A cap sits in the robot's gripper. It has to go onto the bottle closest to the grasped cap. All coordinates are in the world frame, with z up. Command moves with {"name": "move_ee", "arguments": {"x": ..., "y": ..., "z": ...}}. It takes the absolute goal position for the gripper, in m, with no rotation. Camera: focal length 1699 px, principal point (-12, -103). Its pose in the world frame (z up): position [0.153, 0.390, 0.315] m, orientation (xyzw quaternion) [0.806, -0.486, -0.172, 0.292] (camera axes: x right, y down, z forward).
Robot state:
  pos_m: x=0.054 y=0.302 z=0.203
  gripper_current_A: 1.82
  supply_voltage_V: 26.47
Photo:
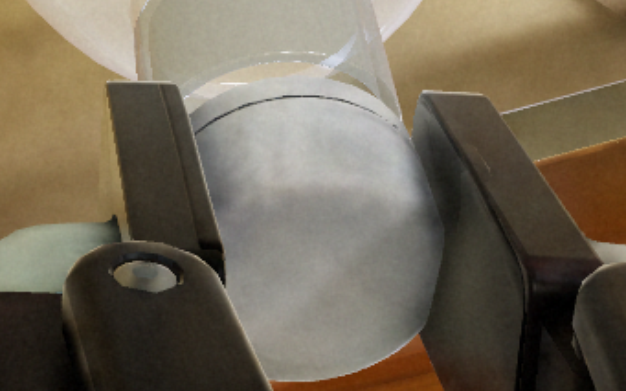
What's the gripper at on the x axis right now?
0.054
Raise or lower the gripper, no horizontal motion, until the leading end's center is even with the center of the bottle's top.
{"name": "move_ee", "arguments": {"x": 0.054, "y": 0.302, "z": 0.199}}
